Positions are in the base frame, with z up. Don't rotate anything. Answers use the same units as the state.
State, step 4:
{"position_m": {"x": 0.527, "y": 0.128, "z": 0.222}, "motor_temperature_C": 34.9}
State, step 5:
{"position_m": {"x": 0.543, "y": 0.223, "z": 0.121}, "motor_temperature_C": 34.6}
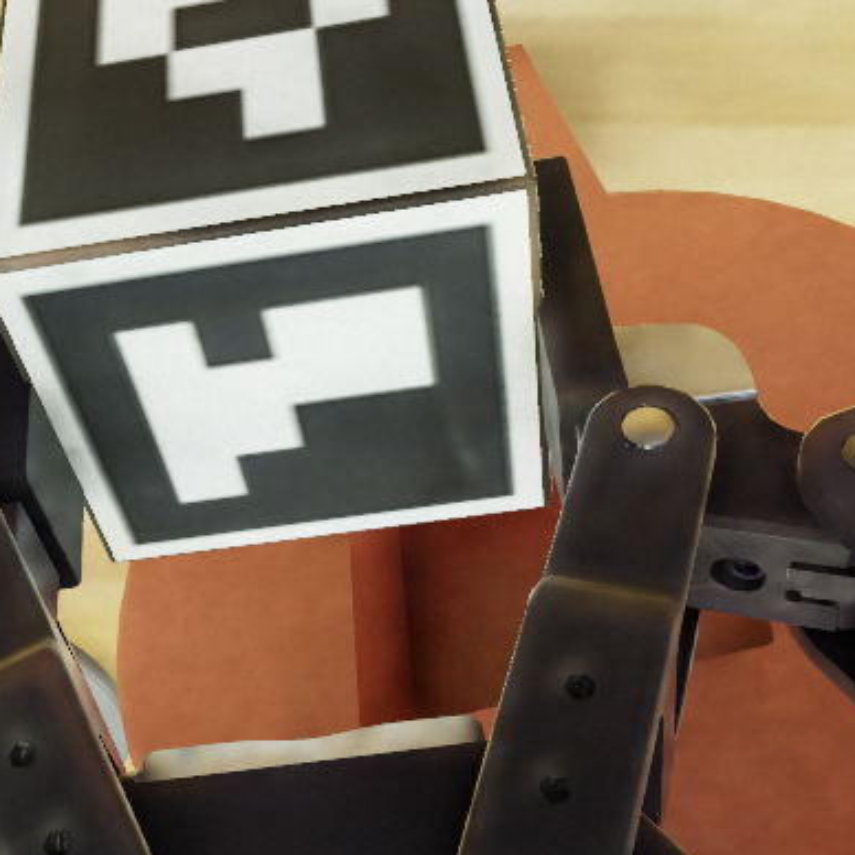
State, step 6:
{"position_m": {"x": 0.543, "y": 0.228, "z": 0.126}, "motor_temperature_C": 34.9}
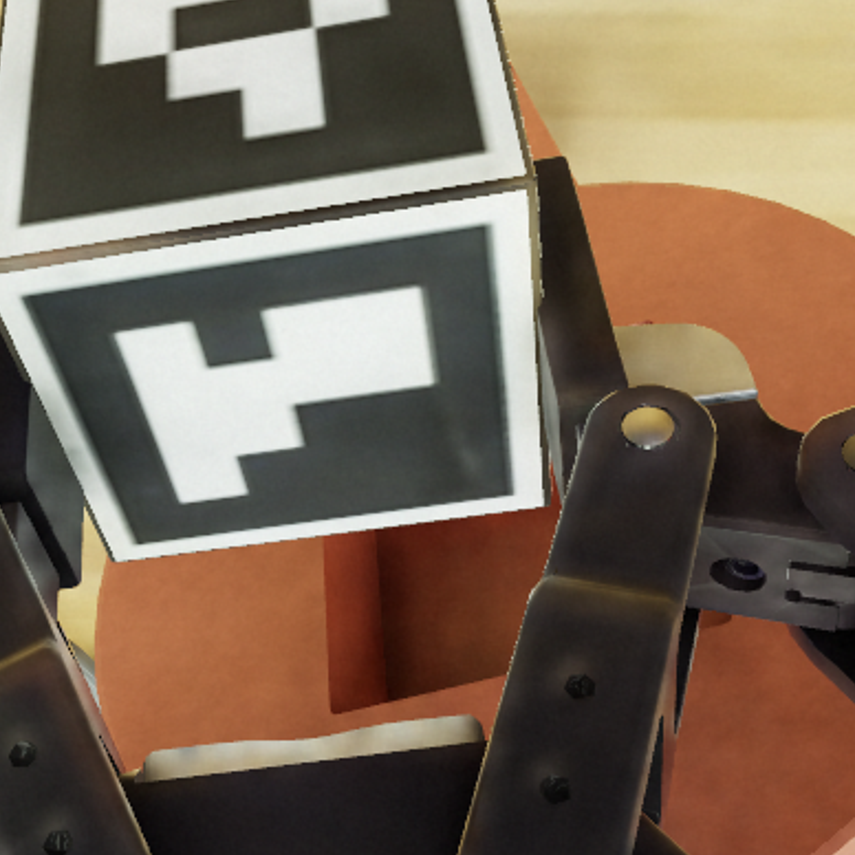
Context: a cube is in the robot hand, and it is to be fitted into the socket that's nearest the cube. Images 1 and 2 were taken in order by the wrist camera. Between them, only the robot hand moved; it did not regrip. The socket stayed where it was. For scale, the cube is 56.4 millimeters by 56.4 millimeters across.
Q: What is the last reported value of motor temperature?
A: 34.9 C
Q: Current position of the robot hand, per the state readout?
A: {"x": 0.543, "y": 0.228, "z": 0.126}
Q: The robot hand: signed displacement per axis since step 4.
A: {"x": 0.016, "y": 0.100, "z": -0.096}
